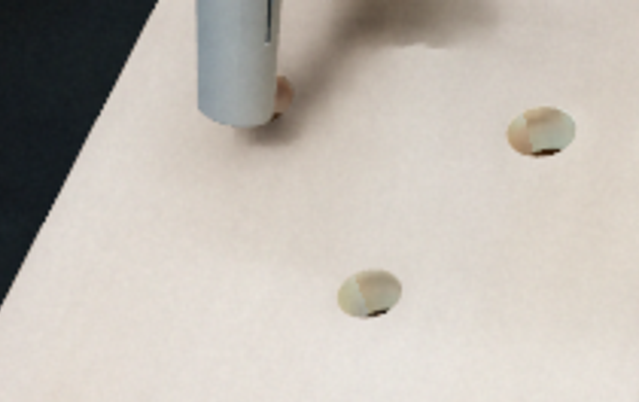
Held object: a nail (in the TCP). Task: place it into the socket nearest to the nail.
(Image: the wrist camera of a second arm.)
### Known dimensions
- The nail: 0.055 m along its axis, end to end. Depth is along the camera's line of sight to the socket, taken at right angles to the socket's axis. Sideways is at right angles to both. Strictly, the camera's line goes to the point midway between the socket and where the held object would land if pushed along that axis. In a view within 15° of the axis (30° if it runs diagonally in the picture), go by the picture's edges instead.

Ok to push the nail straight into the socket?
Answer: Not yet. Swing the nail's tail end 21° left and 9° towards the camera, pivoting on its bottom. Move the nail 0.004 m right and 0.015 m away from the camera. Then push it straight in.
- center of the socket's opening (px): x=254, y=98
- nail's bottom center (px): x=235, y=109
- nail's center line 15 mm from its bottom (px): x=237, y=38
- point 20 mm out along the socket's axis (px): x=222, y=20
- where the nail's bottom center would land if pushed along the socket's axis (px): x=253, y=151
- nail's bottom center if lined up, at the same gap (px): x=237, y=56
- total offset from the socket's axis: 0.015 m
